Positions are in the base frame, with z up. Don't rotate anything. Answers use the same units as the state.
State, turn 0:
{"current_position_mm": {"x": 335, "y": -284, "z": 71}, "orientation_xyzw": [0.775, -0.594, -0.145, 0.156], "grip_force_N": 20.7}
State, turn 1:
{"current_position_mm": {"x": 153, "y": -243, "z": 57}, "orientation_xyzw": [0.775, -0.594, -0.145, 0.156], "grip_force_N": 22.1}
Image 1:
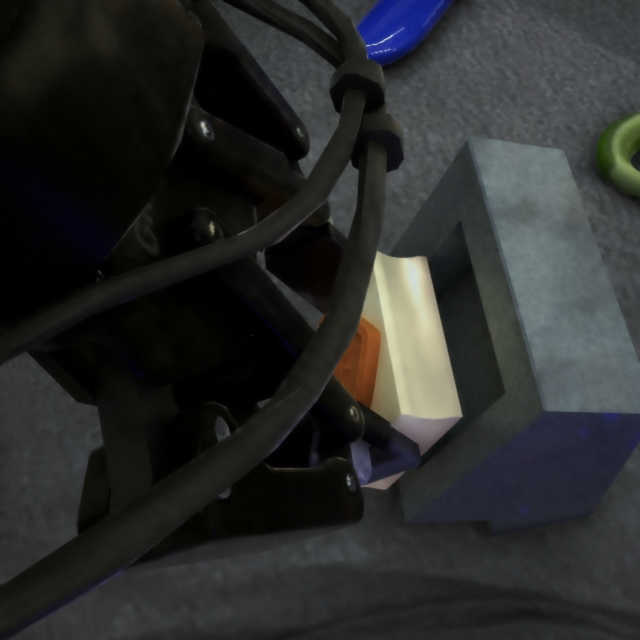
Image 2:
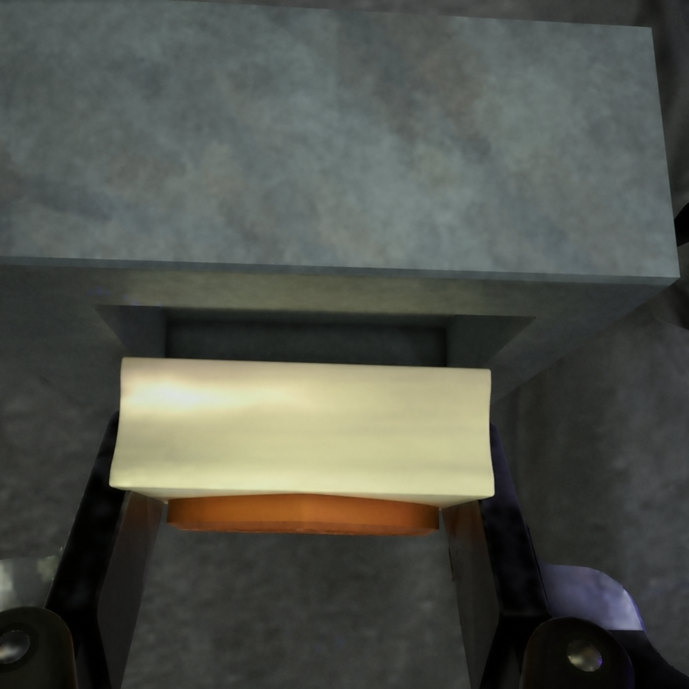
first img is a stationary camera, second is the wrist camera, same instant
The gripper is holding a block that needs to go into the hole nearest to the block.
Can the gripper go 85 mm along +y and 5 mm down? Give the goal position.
{"x": 153, "y": -158, "z": 52}
